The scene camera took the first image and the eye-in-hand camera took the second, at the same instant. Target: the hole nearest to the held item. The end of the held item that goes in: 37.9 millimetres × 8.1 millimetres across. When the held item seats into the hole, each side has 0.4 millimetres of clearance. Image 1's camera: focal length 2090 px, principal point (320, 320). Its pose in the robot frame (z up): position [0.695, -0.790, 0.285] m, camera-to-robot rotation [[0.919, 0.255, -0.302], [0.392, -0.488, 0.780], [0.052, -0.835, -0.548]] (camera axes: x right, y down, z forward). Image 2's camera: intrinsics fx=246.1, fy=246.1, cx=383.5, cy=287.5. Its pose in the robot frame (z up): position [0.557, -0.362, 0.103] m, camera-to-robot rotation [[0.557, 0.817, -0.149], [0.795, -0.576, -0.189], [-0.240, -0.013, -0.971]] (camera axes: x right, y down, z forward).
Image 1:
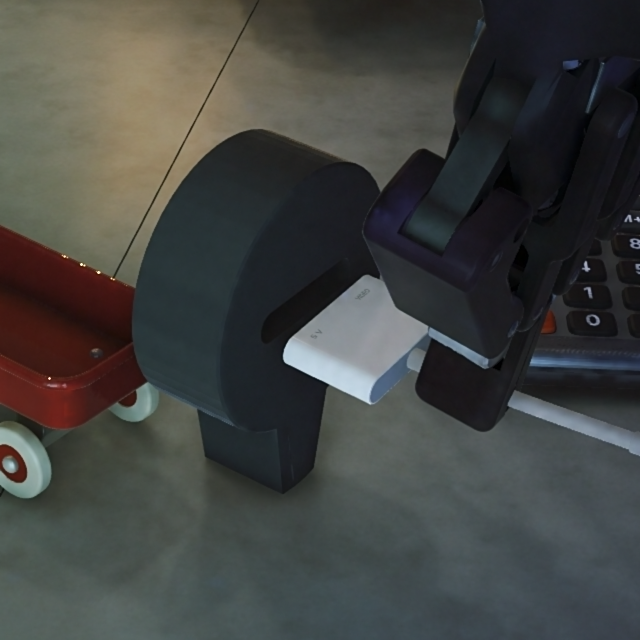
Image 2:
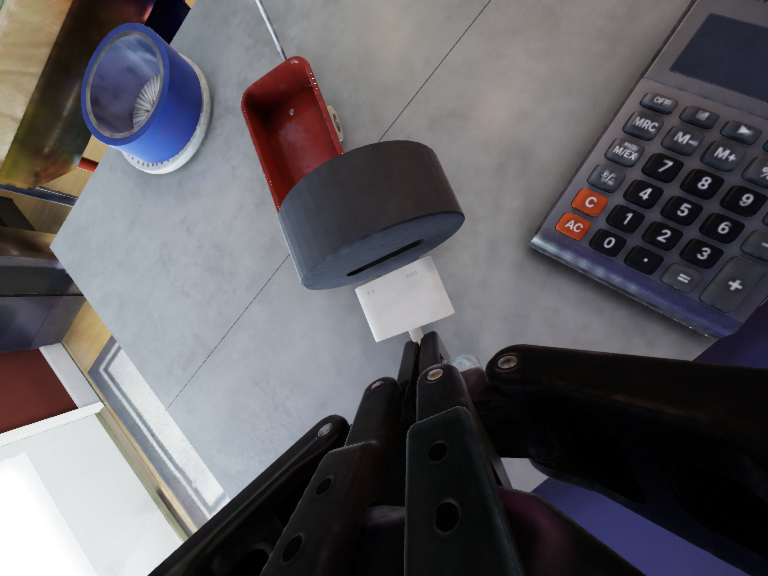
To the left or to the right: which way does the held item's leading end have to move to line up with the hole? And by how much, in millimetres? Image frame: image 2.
Left, 0.1 mm

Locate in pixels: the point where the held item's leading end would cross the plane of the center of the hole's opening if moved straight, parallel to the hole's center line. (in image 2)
(385, 259)

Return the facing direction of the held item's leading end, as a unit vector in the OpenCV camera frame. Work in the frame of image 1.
[-0.81, -0.38, 0.45]

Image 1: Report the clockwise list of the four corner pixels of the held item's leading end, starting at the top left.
(283, 343), (370, 269), (369, 293), (283, 368)

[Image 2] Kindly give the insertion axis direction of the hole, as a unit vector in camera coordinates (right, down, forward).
[-0.38, -0.92, 0.11]

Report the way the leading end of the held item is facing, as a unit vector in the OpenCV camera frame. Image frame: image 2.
[-0.38, -0.92, 0.08]

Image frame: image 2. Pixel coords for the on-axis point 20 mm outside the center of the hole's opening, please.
(402, 300)

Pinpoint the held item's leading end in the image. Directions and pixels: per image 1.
(327, 317)

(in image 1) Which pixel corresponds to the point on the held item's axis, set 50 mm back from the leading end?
(494, 396)

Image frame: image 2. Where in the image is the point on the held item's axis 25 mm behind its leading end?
(412, 325)

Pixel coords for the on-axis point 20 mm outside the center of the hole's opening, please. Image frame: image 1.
(371, 328)

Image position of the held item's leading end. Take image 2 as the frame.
(391, 273)

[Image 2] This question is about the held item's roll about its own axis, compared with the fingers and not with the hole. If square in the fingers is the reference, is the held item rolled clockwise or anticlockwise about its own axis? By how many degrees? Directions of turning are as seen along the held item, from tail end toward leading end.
Anticlockwise, 3°

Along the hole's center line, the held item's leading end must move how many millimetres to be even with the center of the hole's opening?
6.9 mm

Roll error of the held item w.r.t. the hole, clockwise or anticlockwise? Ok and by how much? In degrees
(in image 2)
Anticlockwise, 4°

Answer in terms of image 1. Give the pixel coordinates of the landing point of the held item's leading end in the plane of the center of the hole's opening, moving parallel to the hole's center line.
(305, 308)

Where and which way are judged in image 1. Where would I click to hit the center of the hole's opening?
(306, 300)

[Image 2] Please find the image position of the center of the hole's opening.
(384, 258)

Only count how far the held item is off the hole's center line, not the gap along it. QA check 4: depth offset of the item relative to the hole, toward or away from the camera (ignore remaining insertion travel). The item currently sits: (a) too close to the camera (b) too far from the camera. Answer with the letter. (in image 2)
b

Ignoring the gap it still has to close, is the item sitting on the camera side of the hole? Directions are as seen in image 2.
No

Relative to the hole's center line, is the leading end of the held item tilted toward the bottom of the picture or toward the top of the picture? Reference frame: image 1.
Up

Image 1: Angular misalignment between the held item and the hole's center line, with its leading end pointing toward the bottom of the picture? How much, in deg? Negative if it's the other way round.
-2
